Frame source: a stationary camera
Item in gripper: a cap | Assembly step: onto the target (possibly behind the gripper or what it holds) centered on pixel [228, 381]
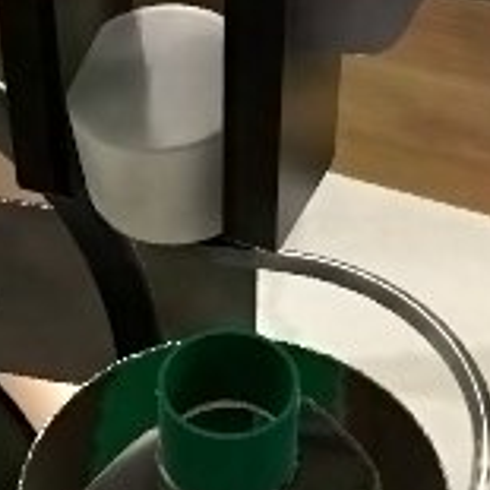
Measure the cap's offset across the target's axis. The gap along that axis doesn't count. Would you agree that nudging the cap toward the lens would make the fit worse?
No
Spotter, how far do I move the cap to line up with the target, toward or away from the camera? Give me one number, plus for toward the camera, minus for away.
+5 mm
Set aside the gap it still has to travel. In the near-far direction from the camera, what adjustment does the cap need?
Move it nearer the camera.
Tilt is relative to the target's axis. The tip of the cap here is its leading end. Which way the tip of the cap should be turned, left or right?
It should be turned to the left.
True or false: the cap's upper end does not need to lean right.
false
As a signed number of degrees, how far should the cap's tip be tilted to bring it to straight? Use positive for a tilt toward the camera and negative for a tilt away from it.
+10°
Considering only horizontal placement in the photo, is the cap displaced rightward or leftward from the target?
It's displaced leftward.
